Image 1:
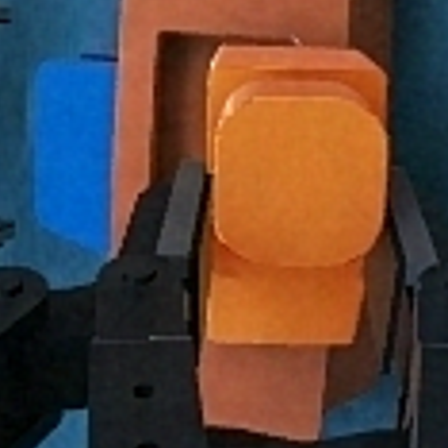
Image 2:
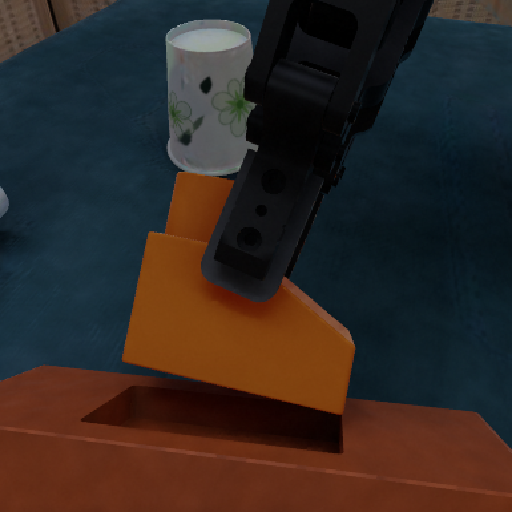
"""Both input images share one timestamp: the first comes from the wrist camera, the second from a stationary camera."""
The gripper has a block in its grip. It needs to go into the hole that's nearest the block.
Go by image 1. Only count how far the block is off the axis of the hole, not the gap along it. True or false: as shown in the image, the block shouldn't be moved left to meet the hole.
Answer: False

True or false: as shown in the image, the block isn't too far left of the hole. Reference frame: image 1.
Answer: True

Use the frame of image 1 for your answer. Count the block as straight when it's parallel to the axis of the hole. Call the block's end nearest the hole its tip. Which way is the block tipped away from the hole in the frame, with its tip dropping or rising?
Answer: rising

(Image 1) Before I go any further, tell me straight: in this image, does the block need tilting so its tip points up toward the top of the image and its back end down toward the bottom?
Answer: No

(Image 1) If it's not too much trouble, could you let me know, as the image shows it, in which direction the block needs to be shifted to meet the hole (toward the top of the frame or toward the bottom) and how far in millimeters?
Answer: Toward the top of the frame, 2.0 mm

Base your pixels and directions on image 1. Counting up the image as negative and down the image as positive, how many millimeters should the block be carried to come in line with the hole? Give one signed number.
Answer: -2.0 mm
